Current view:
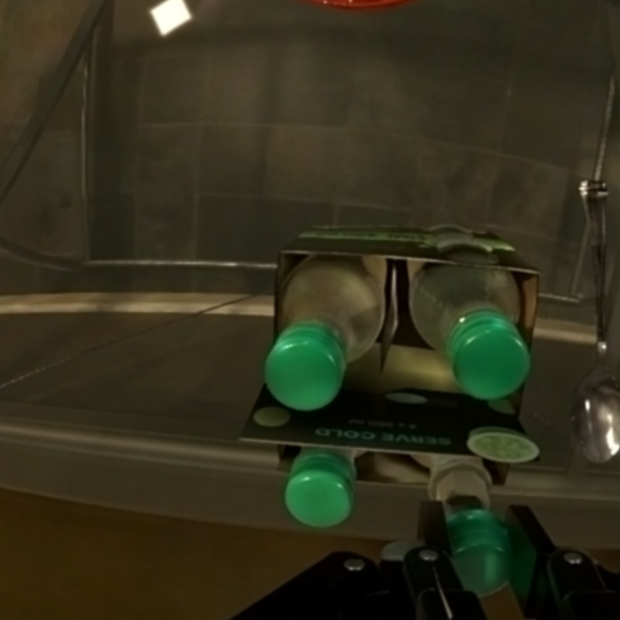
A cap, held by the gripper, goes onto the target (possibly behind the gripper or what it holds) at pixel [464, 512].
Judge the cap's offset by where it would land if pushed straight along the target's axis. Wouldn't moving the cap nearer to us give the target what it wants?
No
